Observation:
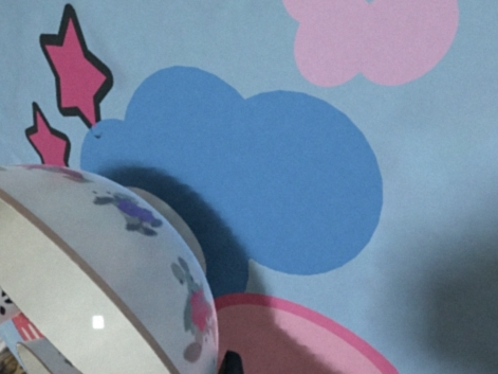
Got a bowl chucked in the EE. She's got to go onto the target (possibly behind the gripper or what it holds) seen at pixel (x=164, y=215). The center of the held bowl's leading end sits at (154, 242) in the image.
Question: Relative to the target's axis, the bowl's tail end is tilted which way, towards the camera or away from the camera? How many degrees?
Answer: 3.4 deg away

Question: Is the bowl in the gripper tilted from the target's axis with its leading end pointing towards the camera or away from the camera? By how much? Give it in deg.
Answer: 3.4 deg towards

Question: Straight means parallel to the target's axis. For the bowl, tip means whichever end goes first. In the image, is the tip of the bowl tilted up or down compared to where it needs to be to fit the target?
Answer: up

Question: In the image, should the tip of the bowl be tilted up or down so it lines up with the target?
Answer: down

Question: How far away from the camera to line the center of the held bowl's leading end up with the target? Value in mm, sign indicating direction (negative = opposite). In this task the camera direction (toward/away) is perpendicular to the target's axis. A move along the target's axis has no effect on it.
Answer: -4

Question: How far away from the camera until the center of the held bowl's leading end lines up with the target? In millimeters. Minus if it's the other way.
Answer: -4

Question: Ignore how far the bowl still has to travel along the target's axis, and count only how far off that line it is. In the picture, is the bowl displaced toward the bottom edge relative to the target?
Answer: Yes

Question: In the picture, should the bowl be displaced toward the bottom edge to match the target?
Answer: No
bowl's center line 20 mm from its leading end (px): (109, 283)
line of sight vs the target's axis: 53.0 deg
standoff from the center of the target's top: 6 mm
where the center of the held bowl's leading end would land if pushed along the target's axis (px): (167, 234)
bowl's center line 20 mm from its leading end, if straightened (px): (104, 274)
